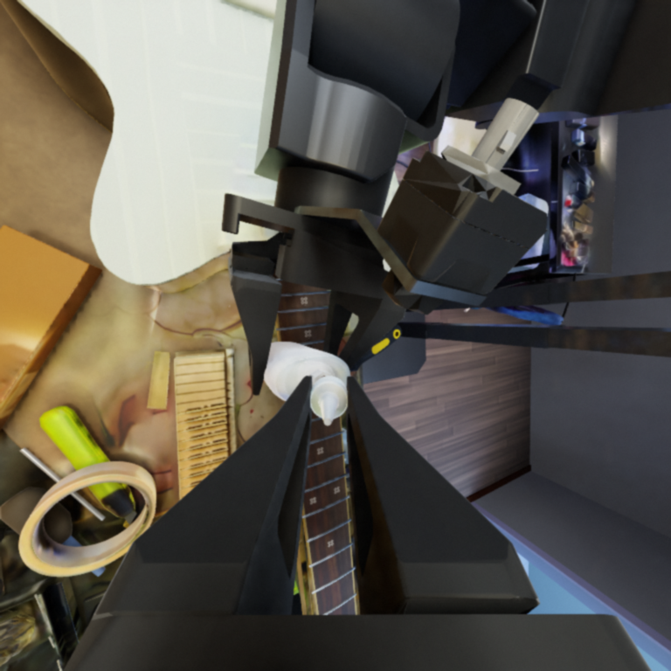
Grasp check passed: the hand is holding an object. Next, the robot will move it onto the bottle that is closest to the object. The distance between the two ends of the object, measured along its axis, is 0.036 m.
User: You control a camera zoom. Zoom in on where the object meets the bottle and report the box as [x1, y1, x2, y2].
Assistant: [270, 320, 400, 450]
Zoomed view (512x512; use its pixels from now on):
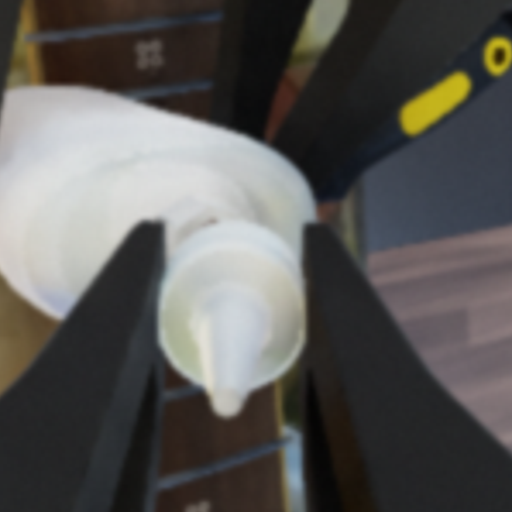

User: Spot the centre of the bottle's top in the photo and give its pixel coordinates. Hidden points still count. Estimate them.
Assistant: (215, 257)

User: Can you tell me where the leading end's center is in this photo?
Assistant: (233, 291)

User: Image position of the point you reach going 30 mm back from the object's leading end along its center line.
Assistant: (228, 379)

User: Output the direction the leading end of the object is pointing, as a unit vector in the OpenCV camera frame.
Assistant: [-0.01, -0.02, 1.00]

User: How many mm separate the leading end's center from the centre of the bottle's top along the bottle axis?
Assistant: 6.0 mm

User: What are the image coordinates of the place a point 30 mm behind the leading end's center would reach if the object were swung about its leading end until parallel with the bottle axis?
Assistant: (371, 382)

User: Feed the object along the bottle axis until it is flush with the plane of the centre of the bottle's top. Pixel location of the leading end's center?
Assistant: (213, 278)

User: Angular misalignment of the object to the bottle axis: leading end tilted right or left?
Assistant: right

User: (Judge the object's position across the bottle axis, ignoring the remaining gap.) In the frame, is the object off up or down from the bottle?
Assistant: down

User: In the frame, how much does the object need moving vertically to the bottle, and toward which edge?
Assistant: 2.6 mm, toward the top edge

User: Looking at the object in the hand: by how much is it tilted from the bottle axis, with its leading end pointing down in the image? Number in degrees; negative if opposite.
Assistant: 3

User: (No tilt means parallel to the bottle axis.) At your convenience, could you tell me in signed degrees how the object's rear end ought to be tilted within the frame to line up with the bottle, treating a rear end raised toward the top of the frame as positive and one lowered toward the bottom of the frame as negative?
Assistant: -3°
